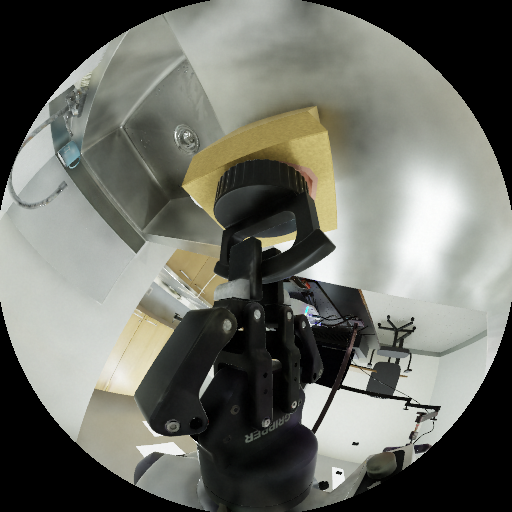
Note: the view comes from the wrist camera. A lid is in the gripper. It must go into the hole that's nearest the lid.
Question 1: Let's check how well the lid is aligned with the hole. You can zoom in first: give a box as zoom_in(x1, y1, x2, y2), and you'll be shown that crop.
zoom_in(140, 90, 350, 300)
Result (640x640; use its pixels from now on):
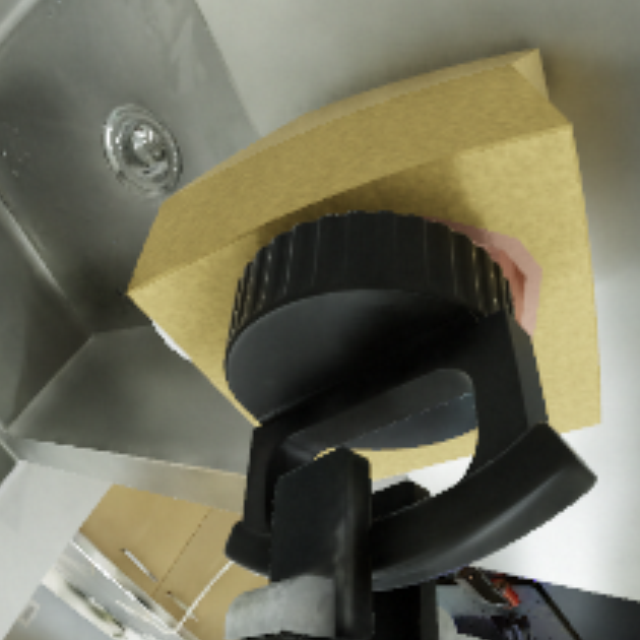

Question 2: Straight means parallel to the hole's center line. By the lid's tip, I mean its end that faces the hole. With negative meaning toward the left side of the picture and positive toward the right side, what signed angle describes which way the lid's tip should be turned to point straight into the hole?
-5.6°

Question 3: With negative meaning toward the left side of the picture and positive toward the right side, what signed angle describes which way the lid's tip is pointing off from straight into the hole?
+5.6°

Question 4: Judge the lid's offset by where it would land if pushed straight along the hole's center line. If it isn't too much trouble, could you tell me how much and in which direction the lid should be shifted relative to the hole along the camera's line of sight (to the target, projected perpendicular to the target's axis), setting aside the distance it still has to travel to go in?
15 mm away from the camera

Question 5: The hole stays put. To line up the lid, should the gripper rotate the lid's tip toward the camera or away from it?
Rotate the tip 8.1° away from the camera.

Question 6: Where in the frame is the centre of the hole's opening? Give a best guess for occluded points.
[398, 336]

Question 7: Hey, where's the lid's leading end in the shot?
[374, 315]

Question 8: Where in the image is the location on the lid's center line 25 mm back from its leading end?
[372, 400]

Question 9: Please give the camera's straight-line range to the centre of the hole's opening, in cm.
15.3 cm

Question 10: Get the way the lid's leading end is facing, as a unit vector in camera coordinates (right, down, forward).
[0.03, -0.94, 0.34]

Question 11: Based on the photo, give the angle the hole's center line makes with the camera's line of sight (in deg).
44.0

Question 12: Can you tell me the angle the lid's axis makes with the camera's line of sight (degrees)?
50.0

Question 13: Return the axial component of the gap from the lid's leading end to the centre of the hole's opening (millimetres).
7

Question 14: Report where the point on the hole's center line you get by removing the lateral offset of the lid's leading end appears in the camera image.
[401, 354]

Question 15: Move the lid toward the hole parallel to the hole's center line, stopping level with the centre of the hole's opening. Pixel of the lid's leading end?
[372, 298]
